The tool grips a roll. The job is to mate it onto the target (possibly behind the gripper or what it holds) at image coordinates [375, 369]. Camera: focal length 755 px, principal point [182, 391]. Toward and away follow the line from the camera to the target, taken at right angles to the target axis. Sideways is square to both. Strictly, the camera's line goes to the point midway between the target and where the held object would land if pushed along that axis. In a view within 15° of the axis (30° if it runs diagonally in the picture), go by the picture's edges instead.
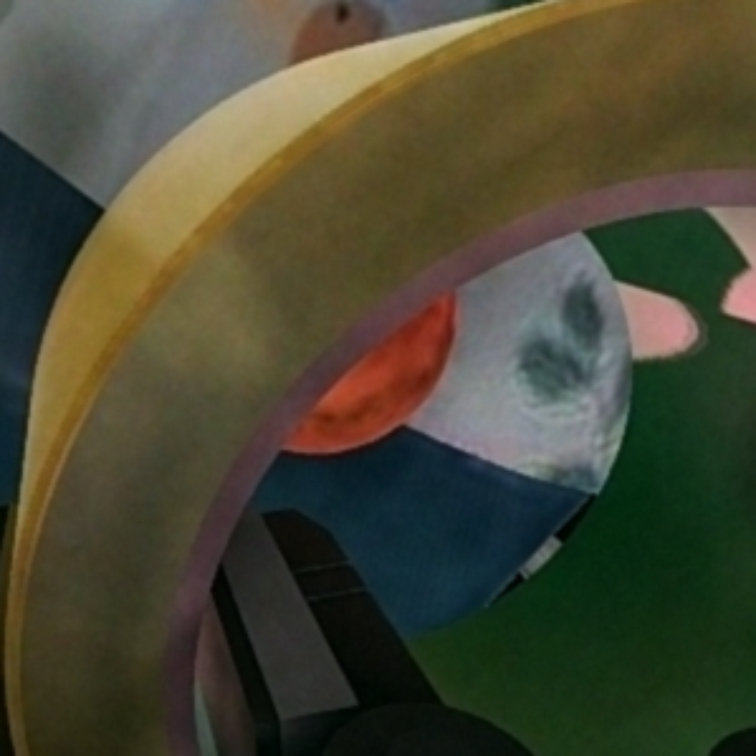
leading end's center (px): [394, 432]
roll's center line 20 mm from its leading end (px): [462, 497]
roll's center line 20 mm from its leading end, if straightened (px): [473, 511]
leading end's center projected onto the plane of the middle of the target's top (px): [366, 405]
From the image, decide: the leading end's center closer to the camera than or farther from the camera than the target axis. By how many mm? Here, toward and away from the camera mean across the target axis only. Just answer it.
3.8 mm farther
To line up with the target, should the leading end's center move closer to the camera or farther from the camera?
closer
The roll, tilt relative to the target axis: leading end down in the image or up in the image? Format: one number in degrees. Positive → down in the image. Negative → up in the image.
+1
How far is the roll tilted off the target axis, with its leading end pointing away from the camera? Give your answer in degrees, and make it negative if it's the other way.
+8
